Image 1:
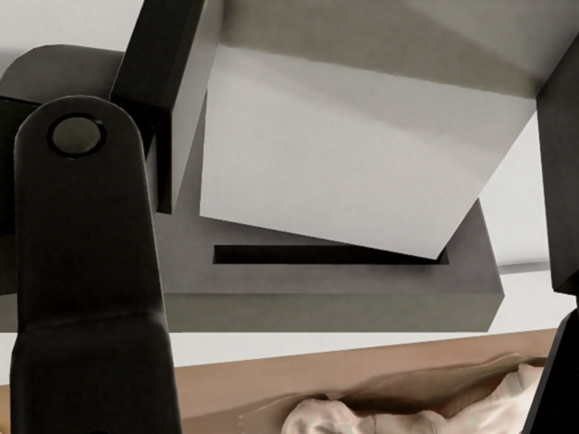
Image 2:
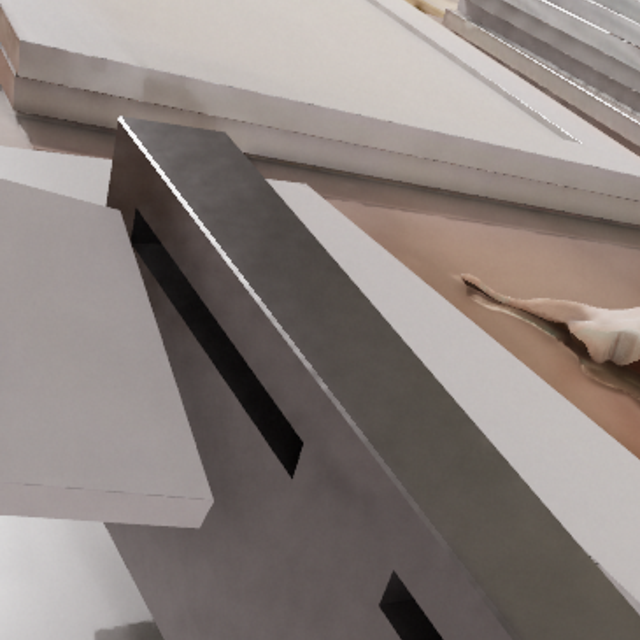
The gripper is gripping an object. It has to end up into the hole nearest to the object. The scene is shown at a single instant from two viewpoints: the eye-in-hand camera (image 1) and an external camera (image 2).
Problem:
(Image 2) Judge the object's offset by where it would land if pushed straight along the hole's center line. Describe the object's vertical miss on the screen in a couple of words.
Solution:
Too far down

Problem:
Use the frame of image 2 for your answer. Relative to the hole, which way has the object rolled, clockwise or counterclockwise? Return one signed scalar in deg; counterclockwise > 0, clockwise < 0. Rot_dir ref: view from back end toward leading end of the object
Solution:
-7.6

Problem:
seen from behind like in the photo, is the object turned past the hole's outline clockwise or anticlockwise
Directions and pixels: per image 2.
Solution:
clockwise

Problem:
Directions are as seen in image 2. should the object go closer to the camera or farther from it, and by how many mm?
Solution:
farther from the camera, 2 mm
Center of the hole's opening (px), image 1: (331, 254)
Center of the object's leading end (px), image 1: (319, 229)
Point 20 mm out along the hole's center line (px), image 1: (338, 197)
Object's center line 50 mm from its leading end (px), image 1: (374, 72)
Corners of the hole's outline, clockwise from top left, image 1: (213, 245), (445, 245), (449, 264), (212, 264)
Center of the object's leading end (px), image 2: (155, 354)
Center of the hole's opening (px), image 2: (207, 331)
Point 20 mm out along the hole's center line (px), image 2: (44, 329)
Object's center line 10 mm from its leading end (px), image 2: (71, 339)
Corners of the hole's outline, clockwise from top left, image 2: (136, 207), (303, 443), (292, 479), (130, 242)
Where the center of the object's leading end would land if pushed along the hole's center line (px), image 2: (214, 354)
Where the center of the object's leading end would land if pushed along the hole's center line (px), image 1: (317, 249)

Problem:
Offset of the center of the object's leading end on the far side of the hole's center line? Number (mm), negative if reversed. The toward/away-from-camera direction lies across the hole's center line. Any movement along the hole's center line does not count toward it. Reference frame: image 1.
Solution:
1

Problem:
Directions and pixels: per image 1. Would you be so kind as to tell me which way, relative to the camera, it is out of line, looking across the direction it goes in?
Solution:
Away from the camera
